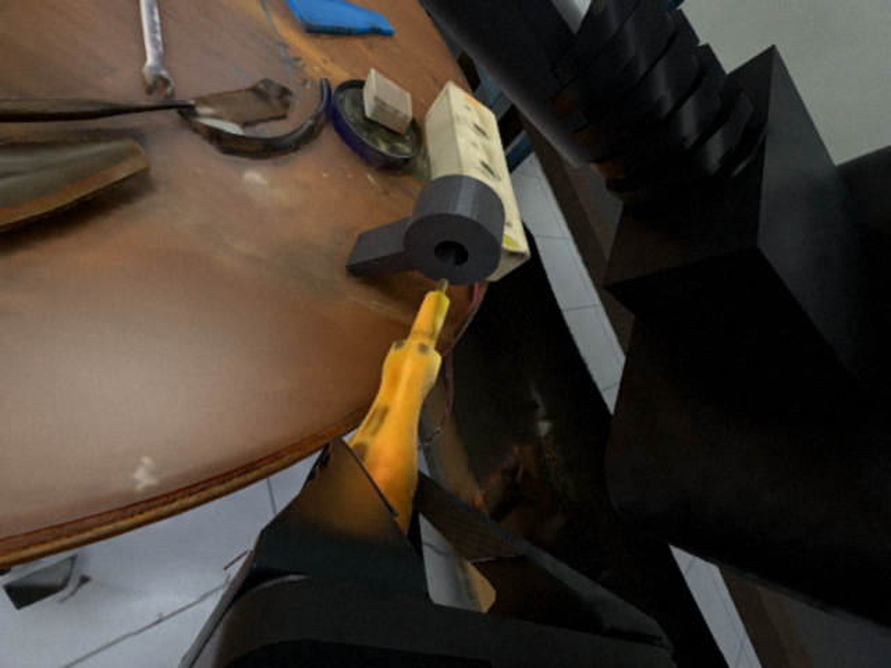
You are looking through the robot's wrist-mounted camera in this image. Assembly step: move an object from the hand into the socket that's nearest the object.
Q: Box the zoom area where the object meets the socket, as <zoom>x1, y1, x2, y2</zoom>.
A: <zoom>360, 200, 510, 350</zoom>
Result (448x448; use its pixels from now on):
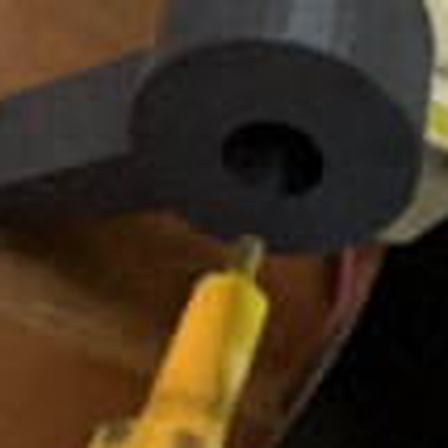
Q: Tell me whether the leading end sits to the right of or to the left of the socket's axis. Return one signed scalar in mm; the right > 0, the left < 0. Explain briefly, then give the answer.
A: Leading end at (251, 244), socket at (272, 161)
Gap along the axis ≈ 18.4 mm
Pushed straight in, it lands at (270, 160)
Its miss has a component of 1.9 px to the left
Scale that way ≈ 6.03 px/mm
Offset = 1.9 / 6.03 = 0.3 mm
Answer: -0.3
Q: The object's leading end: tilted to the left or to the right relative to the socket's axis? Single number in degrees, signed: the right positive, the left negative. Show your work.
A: Leading end at (251, 244)
30 mm back along its center line: (194, 401)
If it were straight, that would be at (215, 406)
The difference has a component of 21.3 px to the left
At about 7.09 px/mm, that's 21.3 / 7.09 = 3.0 mm
Its tail end leans asin(3.0 / 30) = 6° that way, so its leading end points to the right
Answer: 6
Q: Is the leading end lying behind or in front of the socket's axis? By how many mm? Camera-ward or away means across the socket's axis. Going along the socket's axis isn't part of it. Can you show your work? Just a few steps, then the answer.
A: Leading end at (251, 244), socket at (272, 161)
Gap along the axis ≈ 18.4 mm
Pushed straight in, it lands at (270, 160)
Its miss has a component of 0.3 px toward the viewer
Scale that way ≈ 4.33 px/mm
Offset = 0.3 / 4.33 = 0.1 mm
Answer: in front, 0.1 mm
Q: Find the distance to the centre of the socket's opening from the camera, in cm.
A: 17.0 cm
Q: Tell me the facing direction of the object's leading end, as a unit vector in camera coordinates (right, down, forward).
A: [0.27, -0.82, 0.51]
